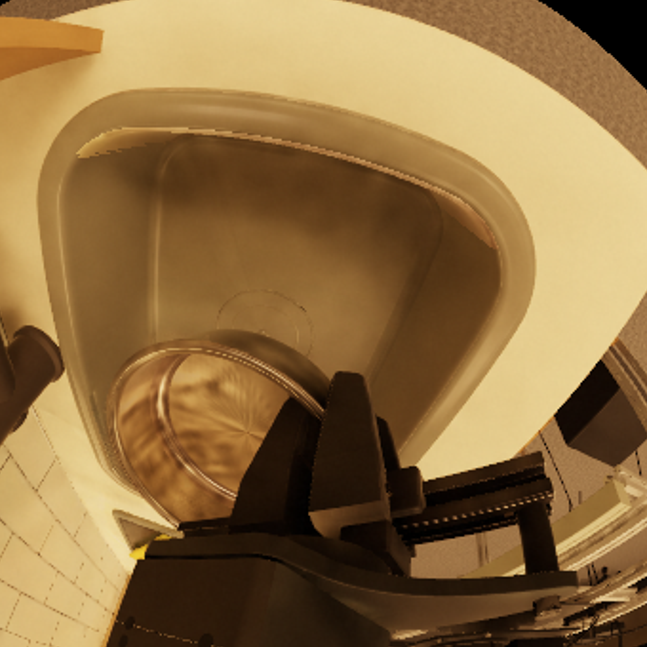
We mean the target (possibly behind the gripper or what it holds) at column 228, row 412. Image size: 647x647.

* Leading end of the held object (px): (248, 430)
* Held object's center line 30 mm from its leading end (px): (214, 478)
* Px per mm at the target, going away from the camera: 1.5
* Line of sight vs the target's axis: 49°
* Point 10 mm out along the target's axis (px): (221, 428)
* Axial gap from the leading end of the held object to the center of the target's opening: 11.2 mm
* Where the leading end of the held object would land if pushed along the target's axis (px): (254, 411)
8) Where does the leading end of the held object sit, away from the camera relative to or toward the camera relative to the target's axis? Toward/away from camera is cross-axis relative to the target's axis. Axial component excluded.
Toward
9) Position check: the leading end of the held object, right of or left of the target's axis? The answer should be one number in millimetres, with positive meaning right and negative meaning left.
+10.7
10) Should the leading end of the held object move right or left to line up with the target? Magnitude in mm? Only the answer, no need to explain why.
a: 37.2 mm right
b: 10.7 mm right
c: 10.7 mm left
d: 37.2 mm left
c
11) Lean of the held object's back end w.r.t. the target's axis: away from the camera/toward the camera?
Toward
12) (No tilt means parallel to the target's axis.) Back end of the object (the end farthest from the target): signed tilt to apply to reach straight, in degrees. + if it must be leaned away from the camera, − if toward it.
8°
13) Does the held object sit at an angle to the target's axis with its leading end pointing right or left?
Right
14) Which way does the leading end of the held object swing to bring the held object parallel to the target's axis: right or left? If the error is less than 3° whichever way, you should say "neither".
Left
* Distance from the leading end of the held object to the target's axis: 12.5 mm
